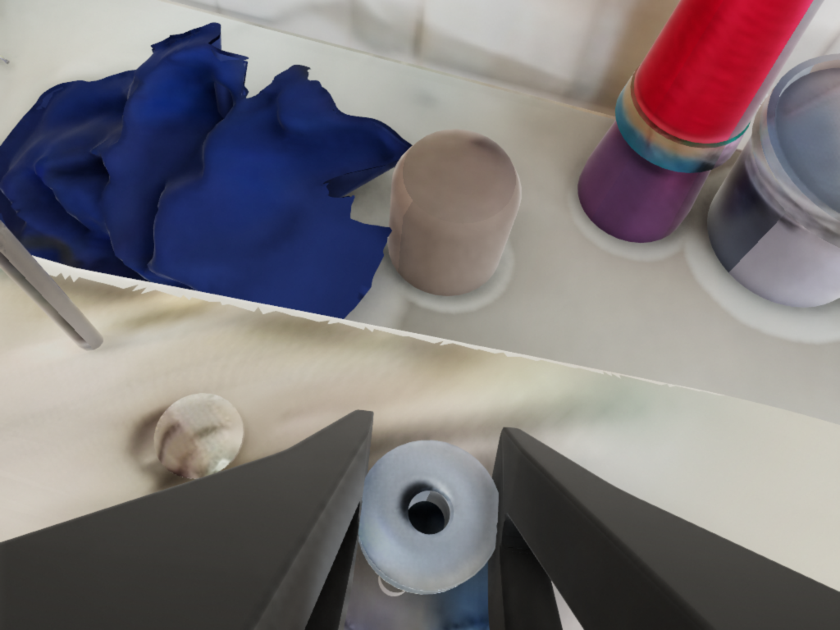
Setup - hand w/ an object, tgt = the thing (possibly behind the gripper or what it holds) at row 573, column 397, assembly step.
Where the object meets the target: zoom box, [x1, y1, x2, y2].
[320, 420, 530, 630]
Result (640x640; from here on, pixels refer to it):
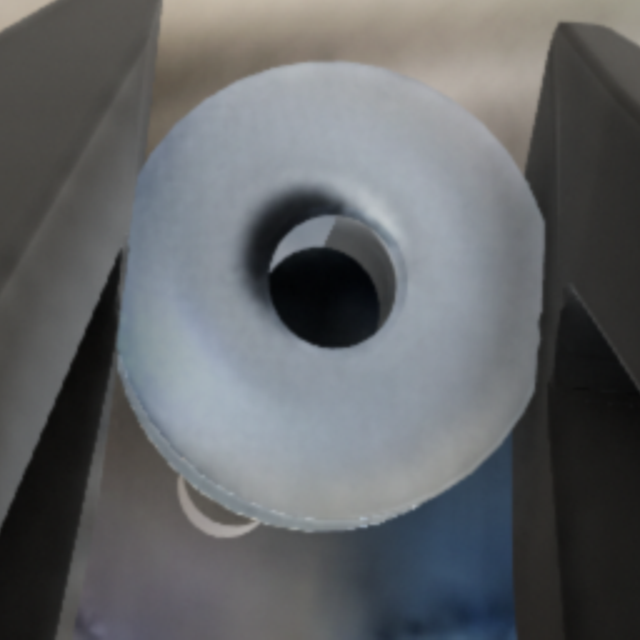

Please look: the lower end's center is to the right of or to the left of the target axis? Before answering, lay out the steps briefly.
Lower end at (319, 308), target at (235, 469)
Gap along the axis ≈ 8.9 mm
Pushed straight on, it lands at (306, 332)
Its miss has a component of 70.0 px to the right
Scale that way ≈ 18.7 px/mm
Offset = 70.0 / 18.7 = 3.7 mm
So: right

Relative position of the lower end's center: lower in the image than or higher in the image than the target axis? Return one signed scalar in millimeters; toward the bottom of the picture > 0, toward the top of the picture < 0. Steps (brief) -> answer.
Lower end at (319, 308), target at (235, 469)
Gap along the axis ≈ 8.9 mm
Pushed straight on, it lands at (306, 332)
Its miss has a component of 137.3 px toward the top of the picture
Scale that way ≈ 19.67 px/mm
Offset = 137.3 / 19.67 = 7.0 mm
So: -7.0

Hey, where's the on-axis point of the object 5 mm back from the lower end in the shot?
(327, 292)

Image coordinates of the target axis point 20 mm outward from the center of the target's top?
(255, 434)

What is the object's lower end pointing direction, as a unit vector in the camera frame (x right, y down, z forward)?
[-0.07, 0.42, 0.90]
